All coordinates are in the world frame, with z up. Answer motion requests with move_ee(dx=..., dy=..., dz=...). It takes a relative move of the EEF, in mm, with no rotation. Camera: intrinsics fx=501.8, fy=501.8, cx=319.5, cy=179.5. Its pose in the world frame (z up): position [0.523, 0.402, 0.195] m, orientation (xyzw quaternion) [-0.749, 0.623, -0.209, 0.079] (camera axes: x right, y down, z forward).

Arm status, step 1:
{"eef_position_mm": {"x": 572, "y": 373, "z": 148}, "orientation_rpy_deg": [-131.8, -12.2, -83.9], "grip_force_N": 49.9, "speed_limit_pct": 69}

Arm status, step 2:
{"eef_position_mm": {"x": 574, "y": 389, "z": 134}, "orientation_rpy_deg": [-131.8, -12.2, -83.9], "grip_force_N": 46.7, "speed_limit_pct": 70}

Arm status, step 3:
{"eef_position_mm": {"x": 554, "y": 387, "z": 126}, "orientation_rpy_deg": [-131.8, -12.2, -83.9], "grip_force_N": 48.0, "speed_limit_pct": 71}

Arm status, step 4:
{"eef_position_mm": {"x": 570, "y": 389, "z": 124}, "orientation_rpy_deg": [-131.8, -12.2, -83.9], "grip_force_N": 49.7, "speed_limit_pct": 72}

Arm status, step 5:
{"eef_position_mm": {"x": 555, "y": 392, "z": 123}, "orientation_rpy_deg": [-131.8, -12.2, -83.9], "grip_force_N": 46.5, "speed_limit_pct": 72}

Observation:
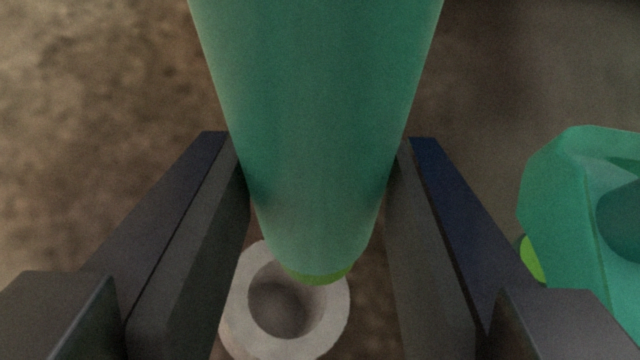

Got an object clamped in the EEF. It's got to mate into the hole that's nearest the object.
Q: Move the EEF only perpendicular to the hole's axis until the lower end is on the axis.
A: move_ee(dx=-7, dy=1, dz=0)
